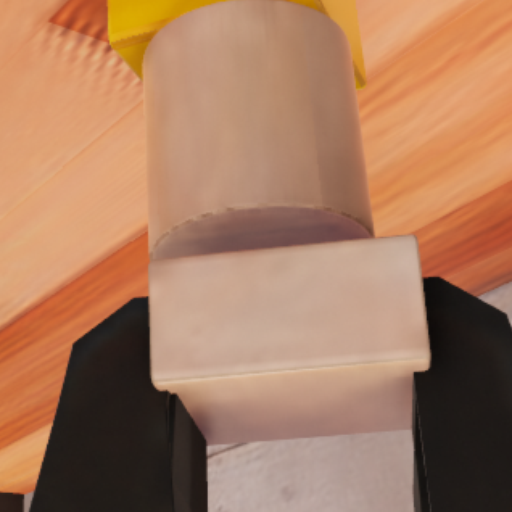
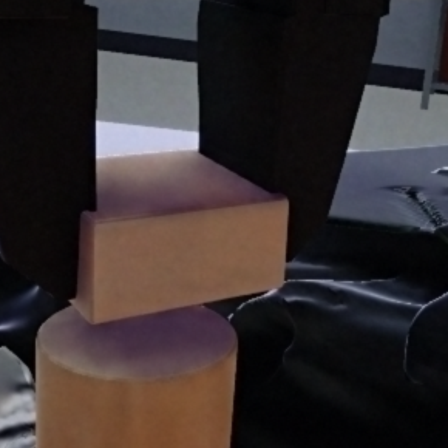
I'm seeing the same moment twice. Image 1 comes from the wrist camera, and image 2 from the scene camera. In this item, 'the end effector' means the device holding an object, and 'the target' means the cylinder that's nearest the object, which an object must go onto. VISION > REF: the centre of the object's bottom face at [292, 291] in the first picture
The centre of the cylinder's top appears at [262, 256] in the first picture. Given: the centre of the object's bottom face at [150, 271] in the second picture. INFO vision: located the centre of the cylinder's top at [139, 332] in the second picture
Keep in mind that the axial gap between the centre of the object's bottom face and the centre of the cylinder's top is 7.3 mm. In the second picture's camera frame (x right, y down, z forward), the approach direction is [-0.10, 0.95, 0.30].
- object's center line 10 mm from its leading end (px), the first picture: [298, 370]
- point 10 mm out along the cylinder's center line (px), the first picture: [268, 329]
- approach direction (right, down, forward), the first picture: [-0.07, -0.90, 0.43]
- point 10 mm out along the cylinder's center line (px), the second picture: [141, 268]
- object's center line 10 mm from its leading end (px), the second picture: [152, 208]
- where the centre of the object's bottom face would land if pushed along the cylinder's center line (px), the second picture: [148, 315]
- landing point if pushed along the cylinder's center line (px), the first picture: [287, 236]

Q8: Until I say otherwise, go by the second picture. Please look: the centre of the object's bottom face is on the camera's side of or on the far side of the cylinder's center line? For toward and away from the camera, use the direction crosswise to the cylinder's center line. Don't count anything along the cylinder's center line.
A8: far side

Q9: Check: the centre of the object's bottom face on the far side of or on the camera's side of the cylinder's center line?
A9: far side

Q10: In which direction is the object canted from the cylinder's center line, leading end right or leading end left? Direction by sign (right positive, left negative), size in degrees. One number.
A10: 1.1

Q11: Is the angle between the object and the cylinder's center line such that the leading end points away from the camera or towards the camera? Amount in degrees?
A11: 0.9 degrees away
